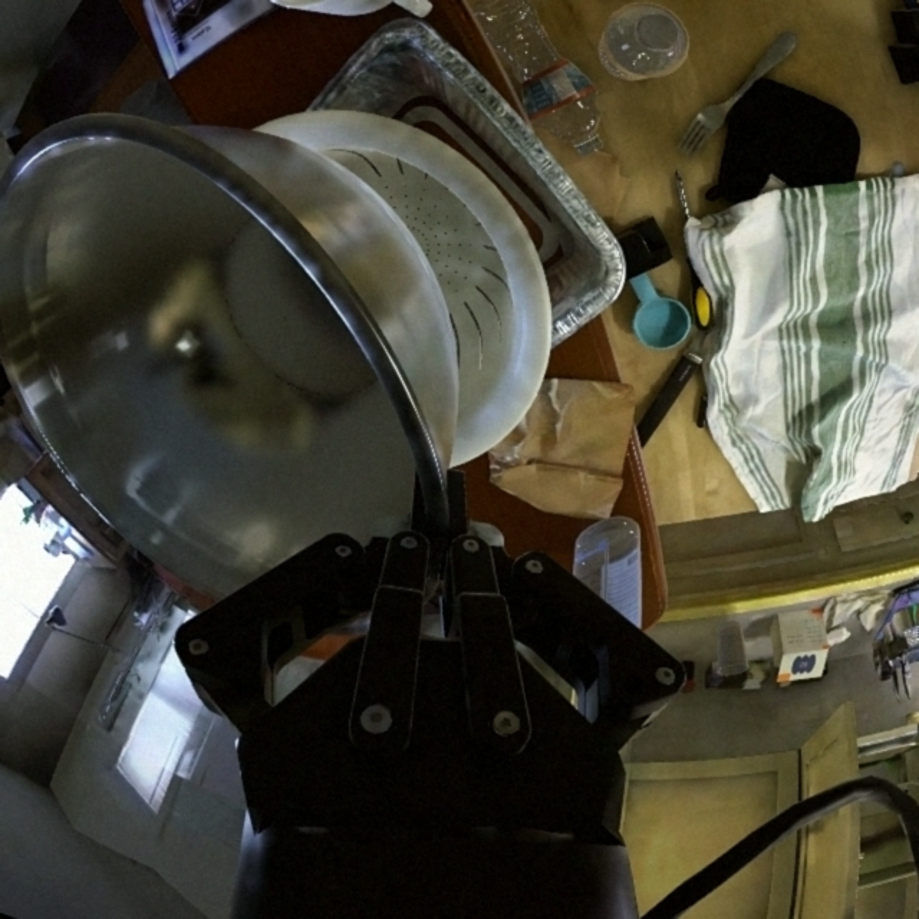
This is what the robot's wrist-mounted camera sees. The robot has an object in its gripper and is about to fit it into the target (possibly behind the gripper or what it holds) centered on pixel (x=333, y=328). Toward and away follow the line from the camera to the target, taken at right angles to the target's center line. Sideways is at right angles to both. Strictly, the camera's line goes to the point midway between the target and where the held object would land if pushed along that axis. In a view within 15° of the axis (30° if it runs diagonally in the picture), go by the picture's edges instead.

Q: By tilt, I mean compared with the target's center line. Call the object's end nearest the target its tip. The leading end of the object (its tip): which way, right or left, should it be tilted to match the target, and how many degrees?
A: Left, 4°
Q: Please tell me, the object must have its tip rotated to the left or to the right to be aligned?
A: To the left.
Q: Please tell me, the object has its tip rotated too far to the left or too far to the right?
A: Too far to the right.
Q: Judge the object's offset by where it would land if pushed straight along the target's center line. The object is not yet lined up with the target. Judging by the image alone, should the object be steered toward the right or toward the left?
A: Toward the right
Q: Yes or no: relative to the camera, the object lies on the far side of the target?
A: No
